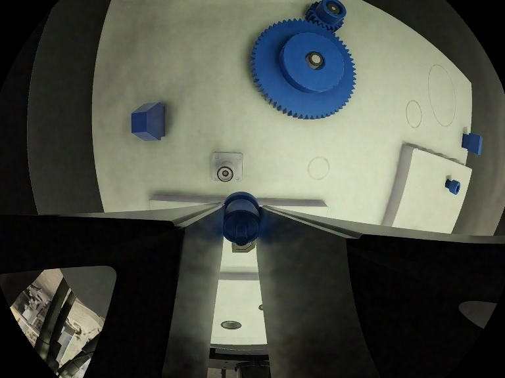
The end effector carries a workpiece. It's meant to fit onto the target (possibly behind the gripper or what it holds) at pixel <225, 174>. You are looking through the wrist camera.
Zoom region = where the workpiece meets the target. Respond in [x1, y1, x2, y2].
[180, 140, 300, 260]
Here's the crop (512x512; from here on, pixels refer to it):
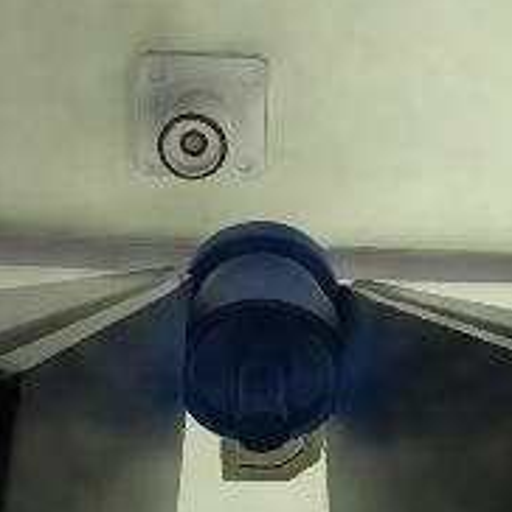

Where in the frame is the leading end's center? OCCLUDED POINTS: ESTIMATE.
(260, 291)

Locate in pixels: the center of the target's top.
(192, 148)

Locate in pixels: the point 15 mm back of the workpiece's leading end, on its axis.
(261, 376)

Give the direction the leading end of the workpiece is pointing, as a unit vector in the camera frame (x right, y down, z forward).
[-0.06, -0.35, 0.94]

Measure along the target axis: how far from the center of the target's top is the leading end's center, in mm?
24.2 mm

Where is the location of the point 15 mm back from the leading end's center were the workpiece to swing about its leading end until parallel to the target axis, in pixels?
(260, 376)

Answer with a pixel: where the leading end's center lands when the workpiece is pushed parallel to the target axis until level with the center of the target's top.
(259, 204)

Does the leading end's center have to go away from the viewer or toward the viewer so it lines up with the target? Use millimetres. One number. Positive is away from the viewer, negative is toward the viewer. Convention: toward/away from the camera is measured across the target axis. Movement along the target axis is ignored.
-6.0

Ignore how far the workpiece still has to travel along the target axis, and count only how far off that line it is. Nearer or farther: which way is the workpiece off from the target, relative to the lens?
Farther

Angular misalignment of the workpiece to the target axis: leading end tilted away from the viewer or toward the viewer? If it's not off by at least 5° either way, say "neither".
neither
